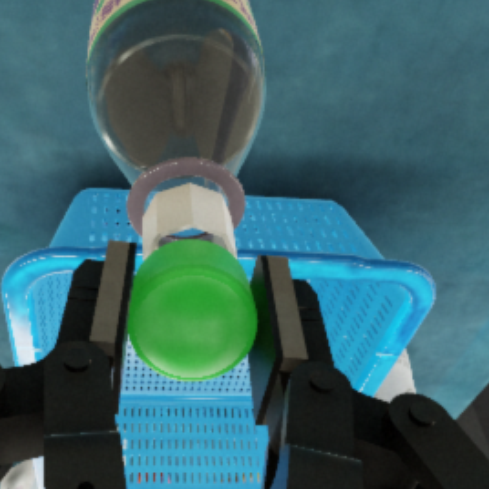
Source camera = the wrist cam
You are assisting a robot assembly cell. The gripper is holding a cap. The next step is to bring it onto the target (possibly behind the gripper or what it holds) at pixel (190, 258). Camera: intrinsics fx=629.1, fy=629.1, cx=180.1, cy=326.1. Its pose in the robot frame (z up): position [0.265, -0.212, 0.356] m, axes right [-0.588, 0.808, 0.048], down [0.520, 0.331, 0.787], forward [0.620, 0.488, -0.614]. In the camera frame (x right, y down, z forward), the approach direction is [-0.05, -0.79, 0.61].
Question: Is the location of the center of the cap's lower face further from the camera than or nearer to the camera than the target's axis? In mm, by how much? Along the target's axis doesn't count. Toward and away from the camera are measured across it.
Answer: further, 2 mm
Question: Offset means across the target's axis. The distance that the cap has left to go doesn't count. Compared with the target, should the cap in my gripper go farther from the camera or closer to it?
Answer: It should go closer to the camera.
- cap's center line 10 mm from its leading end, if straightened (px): (193, 326)
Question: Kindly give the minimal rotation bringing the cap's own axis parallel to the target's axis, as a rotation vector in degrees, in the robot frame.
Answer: [-17, 19, 0]
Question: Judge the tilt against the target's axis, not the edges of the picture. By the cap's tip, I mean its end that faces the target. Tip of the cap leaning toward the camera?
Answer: No
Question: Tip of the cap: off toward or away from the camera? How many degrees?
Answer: Away, 26°
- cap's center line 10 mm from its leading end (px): (191, 312)
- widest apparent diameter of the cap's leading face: 118 px
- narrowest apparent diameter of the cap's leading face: 108 px
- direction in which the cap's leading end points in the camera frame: [-0.01, -0.45, 0.90]
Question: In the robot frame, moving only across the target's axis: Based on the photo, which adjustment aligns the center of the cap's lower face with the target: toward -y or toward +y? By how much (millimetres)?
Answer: -y, 1 mm
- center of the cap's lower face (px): (190, 295)
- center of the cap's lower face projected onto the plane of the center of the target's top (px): (188, 263)
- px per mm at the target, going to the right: 3.7
